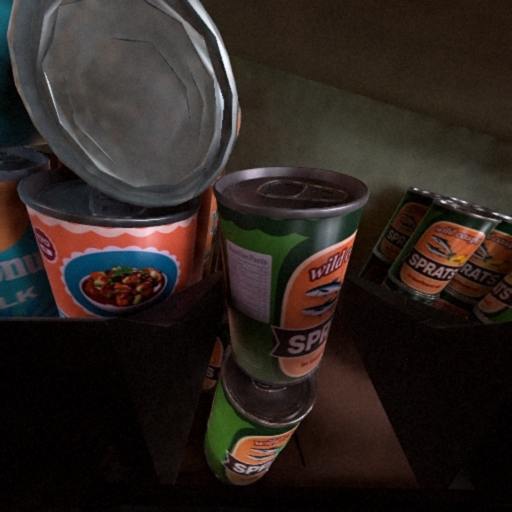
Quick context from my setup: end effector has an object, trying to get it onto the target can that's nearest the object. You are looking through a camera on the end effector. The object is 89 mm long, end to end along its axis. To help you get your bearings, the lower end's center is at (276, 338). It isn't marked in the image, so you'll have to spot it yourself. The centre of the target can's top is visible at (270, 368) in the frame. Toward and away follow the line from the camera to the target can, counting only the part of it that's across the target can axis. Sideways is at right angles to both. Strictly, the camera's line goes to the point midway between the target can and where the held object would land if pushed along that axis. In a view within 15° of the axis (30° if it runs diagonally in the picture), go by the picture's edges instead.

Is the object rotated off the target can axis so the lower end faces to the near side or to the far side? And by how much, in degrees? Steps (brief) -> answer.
If it were straight, the object would be seen about 43° from end-on
It's seen about 36° from end-on
Its top leans 43 - 36 = 7° to the near side, so its lower end points to the far side
Final answer: 7° to the far side
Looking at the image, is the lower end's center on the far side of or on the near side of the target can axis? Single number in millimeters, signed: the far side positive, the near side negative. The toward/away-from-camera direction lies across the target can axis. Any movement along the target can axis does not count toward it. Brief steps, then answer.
Lower end at (276, 338), target can at (270, 368)
Gap along the axis ≈ 8.8 mm
Pushed straight on, it lands at (272, 348)
Its miss has a component of 18.5 px to the far side
Scale that way ≈ 1.47 px/mm
Offset = 18.5 / 1.47 = 12.6 mm
Final answer: 12.6
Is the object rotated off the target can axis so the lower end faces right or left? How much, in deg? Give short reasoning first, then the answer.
Lower end at (276, 338)
50 mm back along its center line: (281, 269)
If it were straight, that would be at (305, 268)
The difference has a component of 20.7 px left
At about 2.21 px/mm, that's 20.7 / 2.21 = 9.4 mm
Its top leans asin(9.4 / 50) = 11° that way, so its lower end points right
Final answer: 11° right
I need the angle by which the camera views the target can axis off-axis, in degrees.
36
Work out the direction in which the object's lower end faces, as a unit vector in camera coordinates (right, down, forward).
[0.00, 0.83, 0.55]
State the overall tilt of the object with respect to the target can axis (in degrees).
13
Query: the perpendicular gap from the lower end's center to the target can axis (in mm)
13.0
